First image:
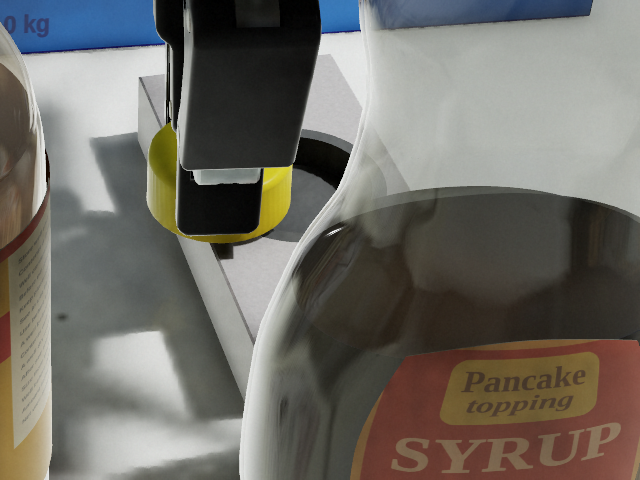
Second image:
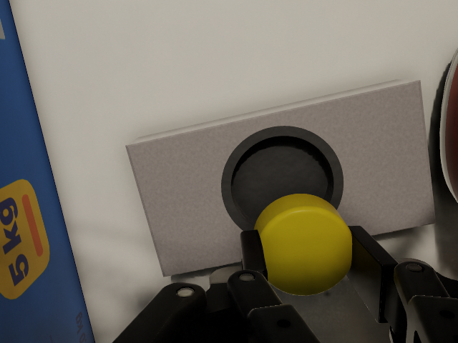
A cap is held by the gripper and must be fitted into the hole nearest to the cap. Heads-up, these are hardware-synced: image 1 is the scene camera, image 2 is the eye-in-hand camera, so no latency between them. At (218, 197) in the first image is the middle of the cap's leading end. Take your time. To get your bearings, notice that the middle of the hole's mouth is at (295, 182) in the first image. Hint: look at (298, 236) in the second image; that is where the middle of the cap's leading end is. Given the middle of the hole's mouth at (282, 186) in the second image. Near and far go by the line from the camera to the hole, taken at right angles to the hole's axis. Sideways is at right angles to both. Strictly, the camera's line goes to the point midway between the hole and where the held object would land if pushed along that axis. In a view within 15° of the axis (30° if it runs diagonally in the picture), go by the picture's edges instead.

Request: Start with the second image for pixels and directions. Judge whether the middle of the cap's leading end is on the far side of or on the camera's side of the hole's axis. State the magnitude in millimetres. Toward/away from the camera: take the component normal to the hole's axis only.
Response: far side, 23.6 mm
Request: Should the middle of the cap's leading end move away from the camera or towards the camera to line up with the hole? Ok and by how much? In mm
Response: towards, 23.6 mm
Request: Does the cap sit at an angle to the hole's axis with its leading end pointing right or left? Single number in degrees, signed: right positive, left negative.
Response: 1
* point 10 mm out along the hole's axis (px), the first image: (298, 154)
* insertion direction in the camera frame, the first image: [-0.08, 0.76, 0.64]
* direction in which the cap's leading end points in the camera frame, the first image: [-0.05, 0.76, 0.64]
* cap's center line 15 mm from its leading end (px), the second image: (304, 252)
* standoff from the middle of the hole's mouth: 1.0 mm
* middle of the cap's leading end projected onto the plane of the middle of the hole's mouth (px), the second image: (298, 235)
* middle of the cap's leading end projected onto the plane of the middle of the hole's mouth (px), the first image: (218, 200)
